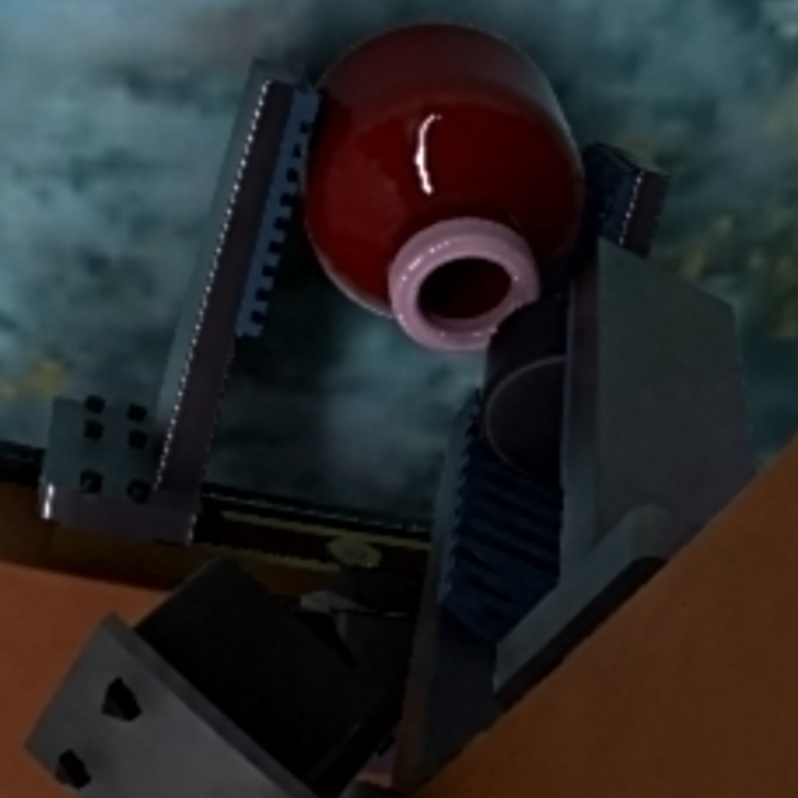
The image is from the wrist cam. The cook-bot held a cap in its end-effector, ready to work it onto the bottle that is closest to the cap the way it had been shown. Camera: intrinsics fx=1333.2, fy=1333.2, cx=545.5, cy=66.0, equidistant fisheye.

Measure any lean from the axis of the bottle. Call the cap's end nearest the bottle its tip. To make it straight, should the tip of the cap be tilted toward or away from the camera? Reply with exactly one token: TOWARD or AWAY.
TOWARD
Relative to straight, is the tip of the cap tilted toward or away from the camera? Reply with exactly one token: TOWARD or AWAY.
AWAY
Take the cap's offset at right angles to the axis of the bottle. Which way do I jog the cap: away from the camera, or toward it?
toward
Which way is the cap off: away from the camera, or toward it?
away
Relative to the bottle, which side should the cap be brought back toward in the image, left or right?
Left
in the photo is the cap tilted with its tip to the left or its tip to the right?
right
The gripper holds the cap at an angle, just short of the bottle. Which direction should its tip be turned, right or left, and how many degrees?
Left, 15 degrees
